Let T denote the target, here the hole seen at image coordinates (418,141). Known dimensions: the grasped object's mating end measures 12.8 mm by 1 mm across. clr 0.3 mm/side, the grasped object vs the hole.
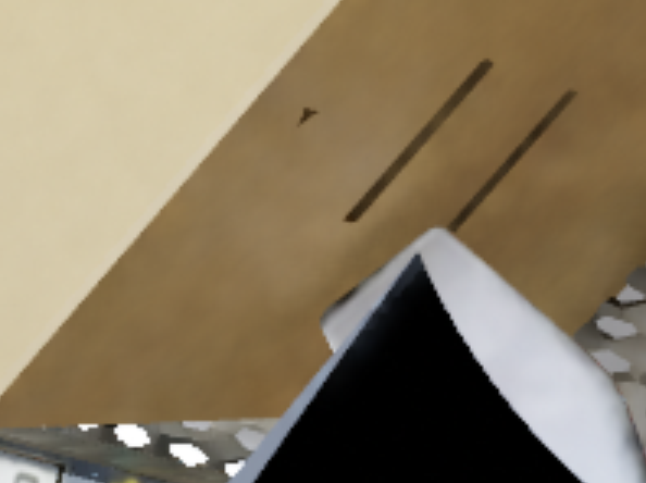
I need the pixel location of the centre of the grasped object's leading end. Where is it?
[372, 267]
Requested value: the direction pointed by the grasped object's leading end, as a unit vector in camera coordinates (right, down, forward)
[-0.63, -0.58, 0.52]
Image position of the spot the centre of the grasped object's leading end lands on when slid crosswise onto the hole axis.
[431, 156]
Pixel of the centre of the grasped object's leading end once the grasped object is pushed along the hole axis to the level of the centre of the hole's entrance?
[359, 253]
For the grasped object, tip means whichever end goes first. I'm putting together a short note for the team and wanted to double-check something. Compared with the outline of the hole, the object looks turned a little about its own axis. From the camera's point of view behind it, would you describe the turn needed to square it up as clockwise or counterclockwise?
Counterclockwise
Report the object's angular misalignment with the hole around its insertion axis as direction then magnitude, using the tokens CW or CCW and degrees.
CW 12
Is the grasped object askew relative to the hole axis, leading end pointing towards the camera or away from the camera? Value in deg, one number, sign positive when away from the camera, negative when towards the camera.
8
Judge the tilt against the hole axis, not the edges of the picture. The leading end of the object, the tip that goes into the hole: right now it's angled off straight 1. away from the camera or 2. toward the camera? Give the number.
1
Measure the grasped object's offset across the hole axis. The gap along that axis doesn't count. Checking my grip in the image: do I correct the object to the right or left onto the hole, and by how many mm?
Right, 7.2 mm
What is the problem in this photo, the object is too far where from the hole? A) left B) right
A
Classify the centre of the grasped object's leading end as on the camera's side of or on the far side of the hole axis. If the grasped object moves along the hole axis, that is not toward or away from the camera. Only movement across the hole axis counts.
Far side
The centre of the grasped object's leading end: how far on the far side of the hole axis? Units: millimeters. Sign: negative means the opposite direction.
6.7
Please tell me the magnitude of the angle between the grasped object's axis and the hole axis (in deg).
8
